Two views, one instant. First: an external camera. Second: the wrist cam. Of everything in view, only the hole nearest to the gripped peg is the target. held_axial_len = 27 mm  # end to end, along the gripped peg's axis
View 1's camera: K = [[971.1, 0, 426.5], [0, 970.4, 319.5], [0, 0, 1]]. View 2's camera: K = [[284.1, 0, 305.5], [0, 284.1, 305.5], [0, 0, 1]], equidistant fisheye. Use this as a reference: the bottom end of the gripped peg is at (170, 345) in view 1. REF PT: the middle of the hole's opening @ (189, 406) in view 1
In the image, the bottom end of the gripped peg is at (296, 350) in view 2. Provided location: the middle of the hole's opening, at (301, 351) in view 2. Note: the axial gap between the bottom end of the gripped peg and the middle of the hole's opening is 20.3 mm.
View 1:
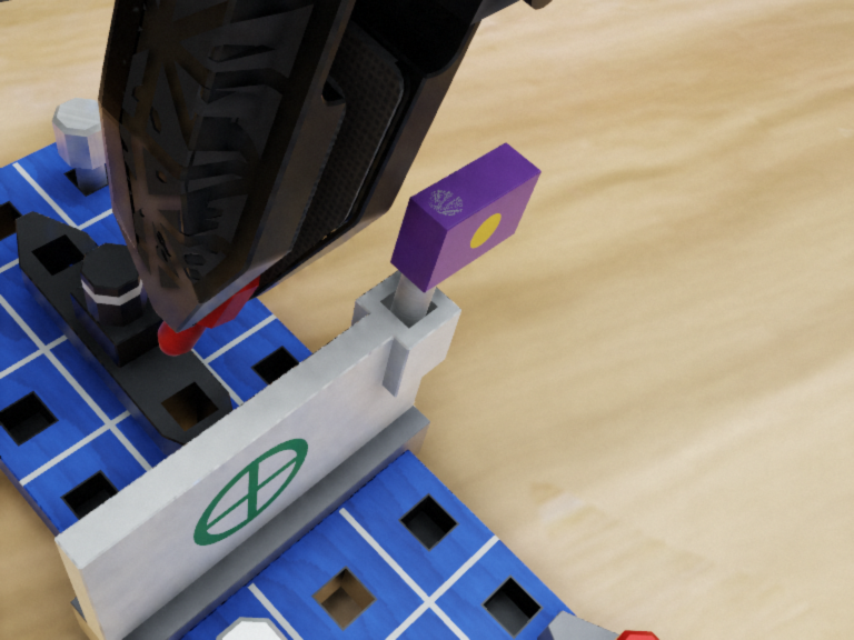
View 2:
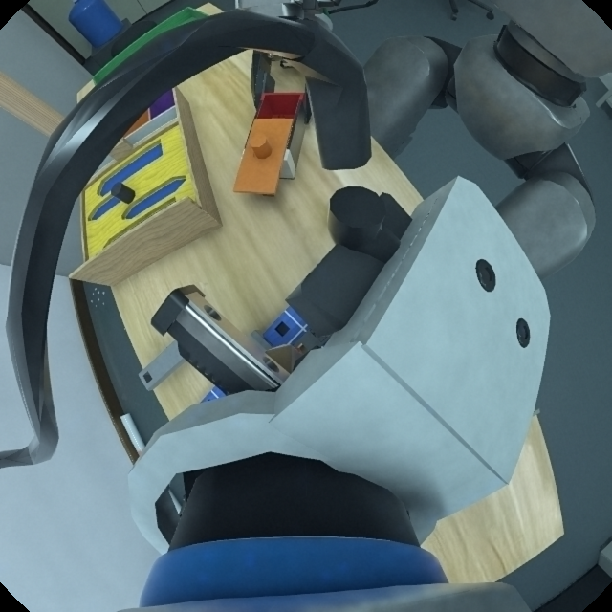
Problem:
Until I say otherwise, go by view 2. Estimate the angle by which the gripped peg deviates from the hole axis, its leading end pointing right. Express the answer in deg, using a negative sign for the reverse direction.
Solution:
-2
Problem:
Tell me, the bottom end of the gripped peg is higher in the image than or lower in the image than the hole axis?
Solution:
higher
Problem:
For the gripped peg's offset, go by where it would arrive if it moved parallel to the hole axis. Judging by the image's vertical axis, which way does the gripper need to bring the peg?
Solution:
Down
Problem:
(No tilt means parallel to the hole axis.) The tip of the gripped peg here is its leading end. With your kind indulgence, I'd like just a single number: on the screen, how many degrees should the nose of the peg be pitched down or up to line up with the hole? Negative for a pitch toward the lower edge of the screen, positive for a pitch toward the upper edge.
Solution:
-21°
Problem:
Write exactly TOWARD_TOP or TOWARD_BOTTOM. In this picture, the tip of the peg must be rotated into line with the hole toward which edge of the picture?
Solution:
TOWARD_BOTTOM
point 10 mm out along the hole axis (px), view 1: (187, 378)
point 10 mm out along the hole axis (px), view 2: (299, 352)
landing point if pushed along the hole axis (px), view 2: (301, 347)
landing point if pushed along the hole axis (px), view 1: (176, 404)
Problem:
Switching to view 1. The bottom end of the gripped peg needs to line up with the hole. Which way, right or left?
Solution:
right
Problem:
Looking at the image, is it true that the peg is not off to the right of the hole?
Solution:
Yes
